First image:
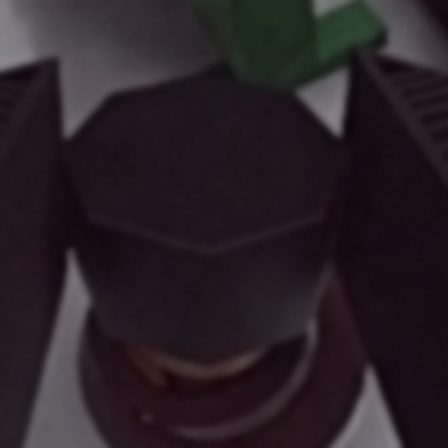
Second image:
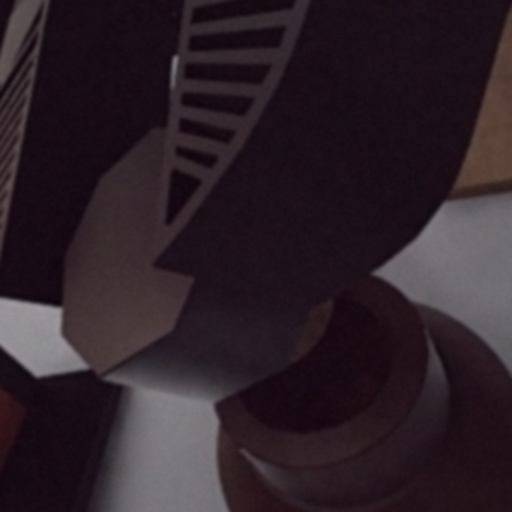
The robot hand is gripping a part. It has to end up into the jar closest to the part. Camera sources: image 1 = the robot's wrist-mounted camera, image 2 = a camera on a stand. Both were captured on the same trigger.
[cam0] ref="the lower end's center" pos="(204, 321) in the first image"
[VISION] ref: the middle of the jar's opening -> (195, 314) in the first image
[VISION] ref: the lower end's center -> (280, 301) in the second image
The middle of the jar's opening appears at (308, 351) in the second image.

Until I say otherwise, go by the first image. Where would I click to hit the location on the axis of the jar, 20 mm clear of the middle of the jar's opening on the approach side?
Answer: (162, 264)
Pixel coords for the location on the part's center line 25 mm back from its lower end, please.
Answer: (204, 175)
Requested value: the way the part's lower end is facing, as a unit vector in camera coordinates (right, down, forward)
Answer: [-0.03, 0.80, 0.60]
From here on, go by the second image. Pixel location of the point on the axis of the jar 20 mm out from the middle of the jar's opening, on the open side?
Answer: (252, 266)
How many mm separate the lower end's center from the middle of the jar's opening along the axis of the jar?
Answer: 7.5 mm
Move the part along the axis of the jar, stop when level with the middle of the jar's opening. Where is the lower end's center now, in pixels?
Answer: (299, 330)
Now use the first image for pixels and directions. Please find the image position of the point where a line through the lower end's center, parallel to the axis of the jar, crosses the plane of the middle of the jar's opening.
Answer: (213, 336)
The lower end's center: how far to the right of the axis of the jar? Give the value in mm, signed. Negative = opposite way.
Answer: 2.8
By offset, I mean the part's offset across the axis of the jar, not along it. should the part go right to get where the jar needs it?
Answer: no
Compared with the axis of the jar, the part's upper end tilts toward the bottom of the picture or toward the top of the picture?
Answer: Up
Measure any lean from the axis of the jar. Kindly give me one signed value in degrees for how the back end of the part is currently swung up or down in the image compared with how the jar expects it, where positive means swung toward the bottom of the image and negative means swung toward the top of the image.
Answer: -23°
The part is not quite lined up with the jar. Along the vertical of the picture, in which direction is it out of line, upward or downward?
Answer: Downward
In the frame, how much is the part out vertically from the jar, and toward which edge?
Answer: 3.5 mm, toward the bottom edge
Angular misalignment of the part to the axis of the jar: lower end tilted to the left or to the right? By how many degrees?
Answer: Left, 10 degrees
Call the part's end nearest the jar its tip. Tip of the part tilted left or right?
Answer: Left
